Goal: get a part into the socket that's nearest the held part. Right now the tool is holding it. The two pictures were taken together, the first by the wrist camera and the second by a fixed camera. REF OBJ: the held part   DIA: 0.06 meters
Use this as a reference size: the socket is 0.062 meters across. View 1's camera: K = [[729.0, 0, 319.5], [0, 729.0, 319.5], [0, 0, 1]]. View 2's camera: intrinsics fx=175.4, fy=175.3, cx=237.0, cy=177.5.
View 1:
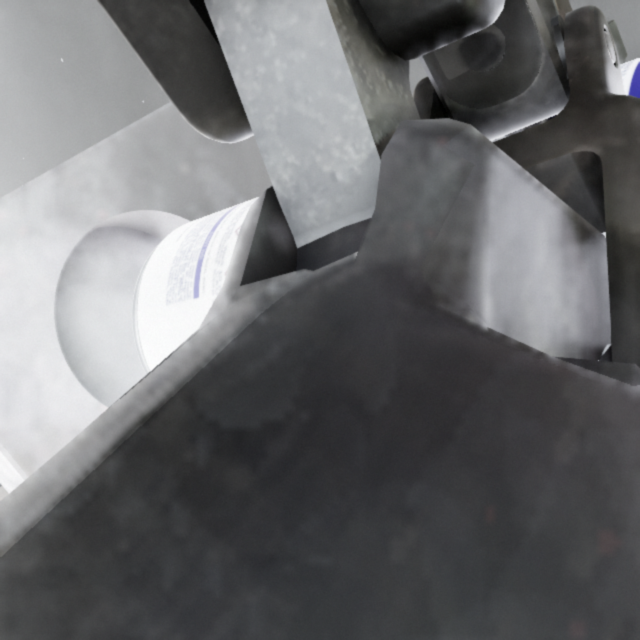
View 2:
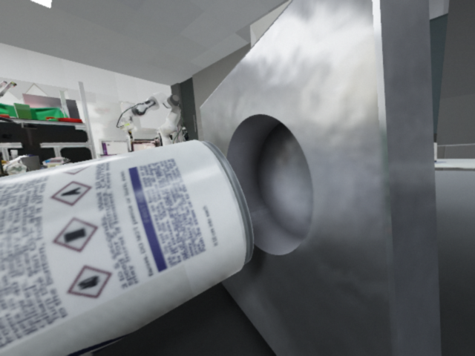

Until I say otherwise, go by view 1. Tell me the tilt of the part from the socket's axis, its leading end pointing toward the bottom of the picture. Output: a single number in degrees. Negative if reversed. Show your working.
Leading end at (217, 325)
10 mm back along its center line: (240, 320)
If it were straight, that would be at (236, 322)
The difference has a component of 0.6 px toward the top of the picture
At about 3.61 px/mm, that's 0.6 / 3.61 = 0.2 mm
Its back end leans asin(0.2 / 10) = 1° that way, so its leading end points toward the bottom of the picture
Answer: 1

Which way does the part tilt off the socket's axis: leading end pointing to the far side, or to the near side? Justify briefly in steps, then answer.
Leading end at (217, 325)
10 mm back along its center line: (240, 320)
If it were straight, that would be at (236, 322)
The difference has a component of 4.8 px to the far side
At about 3.03 px/mm, that's 4.8 / 3.03 = 1.6 mm
Its back end leans asin(1.6 / 10) = 9° that way, so its leading end points to the near side
Answer: Near side

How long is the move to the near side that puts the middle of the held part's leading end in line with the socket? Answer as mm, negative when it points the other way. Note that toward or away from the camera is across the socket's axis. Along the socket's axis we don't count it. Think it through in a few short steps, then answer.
View 1: leading end at (217, 325), socket at (160, 314)
View 2: leading end at (219, 201), socket at (255, 185)
Let g be the gap along the axis, d the offset away from view 1's camera, and s the offset downward in view 1
s ≈ 6.3 mm
In view 1 it looks 14.9 mm out along the axis: 0.46 g + 0.89 d - 0.03 s = 14.9
In view 2 it looks 17.9 mm out along the axis: 0.83 g + 0.31 d + 0.46 s = 17.9
Solving: g = 14.6 mm, d = 9.4 mm
Answer: 9.4

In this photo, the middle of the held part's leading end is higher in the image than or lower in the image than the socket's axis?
Lower
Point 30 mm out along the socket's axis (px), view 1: (213, 302)
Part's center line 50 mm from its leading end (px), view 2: (91, 248)
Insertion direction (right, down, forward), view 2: [0.87, -0.13, 0.48]
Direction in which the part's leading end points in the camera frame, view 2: [0.87, -0.28, 0.42]
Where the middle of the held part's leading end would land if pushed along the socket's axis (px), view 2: (245, 196)
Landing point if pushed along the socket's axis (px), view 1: (192, 329)

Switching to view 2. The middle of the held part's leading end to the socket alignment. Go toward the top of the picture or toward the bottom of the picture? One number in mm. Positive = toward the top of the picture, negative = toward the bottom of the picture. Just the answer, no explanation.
4.1

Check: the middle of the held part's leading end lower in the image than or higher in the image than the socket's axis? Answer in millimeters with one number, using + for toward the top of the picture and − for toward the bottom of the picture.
-4.1
